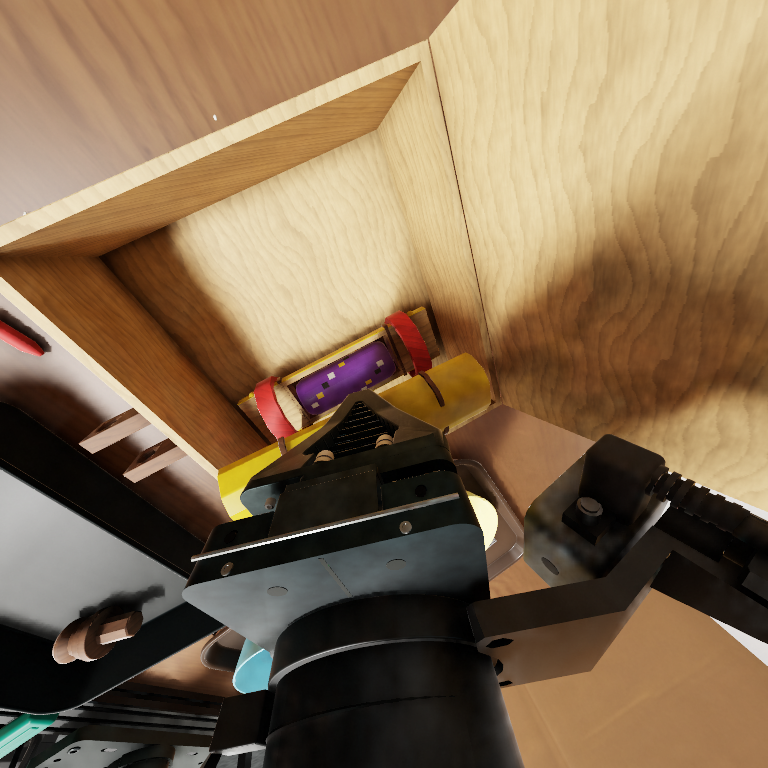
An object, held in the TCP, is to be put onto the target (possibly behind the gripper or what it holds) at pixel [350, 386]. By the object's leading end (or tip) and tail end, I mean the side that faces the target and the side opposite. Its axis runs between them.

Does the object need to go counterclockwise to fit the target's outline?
Yes
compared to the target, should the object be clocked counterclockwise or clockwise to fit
counterclockwise
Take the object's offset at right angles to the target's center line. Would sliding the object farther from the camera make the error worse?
Yes
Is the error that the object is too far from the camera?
Yes
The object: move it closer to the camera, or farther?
Closer
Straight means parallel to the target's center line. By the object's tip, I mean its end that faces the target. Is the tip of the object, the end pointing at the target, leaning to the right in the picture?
No
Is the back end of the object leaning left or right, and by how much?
Right, 6°
